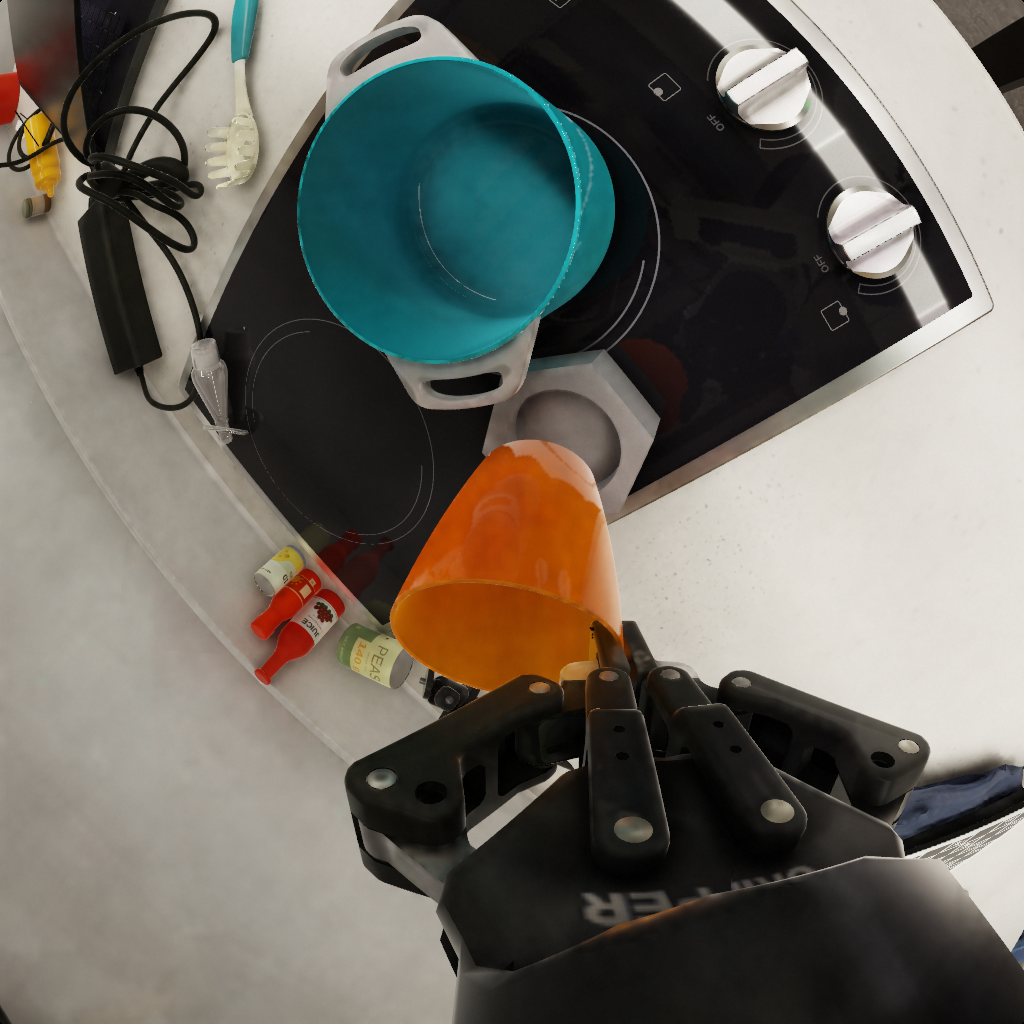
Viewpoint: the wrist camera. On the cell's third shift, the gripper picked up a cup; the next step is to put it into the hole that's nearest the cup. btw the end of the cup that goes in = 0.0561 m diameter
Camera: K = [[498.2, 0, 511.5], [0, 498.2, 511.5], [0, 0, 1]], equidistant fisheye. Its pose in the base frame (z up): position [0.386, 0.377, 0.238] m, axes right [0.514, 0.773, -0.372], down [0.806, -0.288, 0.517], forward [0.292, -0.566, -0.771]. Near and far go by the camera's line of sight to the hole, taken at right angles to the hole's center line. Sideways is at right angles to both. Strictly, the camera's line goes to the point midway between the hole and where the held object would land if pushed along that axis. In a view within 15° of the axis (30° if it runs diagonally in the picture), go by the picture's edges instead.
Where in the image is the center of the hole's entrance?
(562, 446)
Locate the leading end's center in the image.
(536, 485)
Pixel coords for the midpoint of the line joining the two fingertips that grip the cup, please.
(610, 646)
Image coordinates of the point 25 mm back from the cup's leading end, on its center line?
(528, 528)
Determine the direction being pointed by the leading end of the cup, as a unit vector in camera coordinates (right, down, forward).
[0.17, -0.72, 0.67]
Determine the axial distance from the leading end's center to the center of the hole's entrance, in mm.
32.6
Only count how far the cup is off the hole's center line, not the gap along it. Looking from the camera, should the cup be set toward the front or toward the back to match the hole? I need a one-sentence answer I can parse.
It should be set toward the front.
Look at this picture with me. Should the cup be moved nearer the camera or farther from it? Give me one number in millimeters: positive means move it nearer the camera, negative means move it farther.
+3.8 mm
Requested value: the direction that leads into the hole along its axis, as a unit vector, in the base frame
[0.00, 0.00, -1.00]
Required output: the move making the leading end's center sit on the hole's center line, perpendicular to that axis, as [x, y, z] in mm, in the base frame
[-2.4, 3.0, 0.0]
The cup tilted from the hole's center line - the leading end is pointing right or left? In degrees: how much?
16° left
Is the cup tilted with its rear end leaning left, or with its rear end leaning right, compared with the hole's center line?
right
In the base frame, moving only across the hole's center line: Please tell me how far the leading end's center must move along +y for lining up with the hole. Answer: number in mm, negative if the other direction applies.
+3.0
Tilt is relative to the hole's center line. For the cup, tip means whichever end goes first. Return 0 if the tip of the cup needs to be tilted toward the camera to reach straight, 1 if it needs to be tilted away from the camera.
1
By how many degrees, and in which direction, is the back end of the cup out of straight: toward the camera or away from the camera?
6°, away from the camera
